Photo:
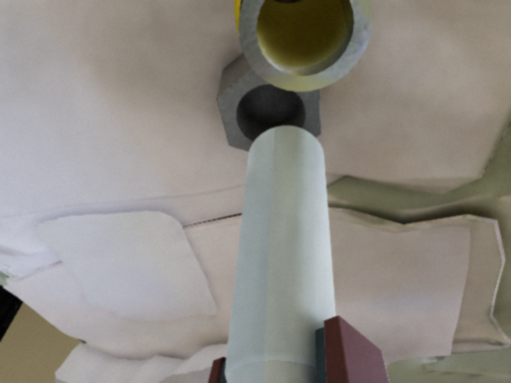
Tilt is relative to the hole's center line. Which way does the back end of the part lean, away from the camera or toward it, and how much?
Toward the camera, 3 degrees.

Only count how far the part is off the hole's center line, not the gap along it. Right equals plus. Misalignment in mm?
7.2 mm

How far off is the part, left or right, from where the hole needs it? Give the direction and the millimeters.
7.2 mm right

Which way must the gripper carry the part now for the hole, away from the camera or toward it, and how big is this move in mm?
Toward the camera, 5.6 mm.

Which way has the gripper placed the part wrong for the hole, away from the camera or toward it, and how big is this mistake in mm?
Away from the camera, 5.6 mm.

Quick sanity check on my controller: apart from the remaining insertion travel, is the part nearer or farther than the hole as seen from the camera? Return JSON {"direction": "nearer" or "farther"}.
{"direction": "farther"}

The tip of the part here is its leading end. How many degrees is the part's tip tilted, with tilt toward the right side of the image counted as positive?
2°

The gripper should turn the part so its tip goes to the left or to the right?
So the tip goes to the left.

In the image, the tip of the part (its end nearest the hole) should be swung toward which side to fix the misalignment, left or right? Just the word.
left
